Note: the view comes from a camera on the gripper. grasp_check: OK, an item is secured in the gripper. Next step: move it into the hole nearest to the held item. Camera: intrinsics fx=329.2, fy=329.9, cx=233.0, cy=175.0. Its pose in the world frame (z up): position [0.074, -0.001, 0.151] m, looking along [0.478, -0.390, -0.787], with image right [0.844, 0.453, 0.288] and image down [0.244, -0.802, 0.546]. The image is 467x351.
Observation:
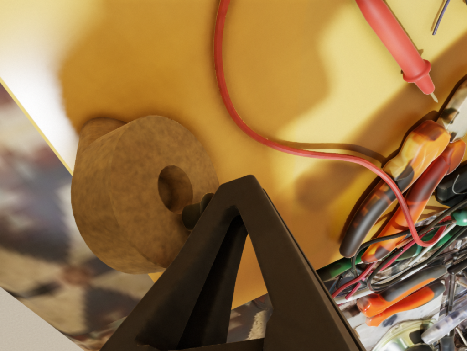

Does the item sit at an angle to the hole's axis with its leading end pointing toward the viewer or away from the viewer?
toward
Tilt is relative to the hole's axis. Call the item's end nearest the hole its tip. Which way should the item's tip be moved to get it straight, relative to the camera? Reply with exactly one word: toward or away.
away
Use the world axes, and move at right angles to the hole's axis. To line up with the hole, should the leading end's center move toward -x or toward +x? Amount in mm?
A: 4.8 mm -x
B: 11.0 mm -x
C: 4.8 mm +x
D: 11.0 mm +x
A
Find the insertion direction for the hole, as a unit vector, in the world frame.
[-0.38, -0.77, -0.52]
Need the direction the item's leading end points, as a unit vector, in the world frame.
[-0.47, -0.75, -0.46]
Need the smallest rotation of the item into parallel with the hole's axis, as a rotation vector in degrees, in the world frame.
[2, -4, 4]
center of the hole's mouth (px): (176, 189)
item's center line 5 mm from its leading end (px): (199, 216)
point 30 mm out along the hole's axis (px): (237, 170)
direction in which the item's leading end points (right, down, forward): [-0.87, 0.24, 0.44]
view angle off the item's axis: 55°
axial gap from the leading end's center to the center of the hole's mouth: 3.4 mm
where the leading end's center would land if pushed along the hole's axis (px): (182, 219)
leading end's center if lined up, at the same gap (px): (182, 187)
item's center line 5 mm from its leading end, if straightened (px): (198, 216)
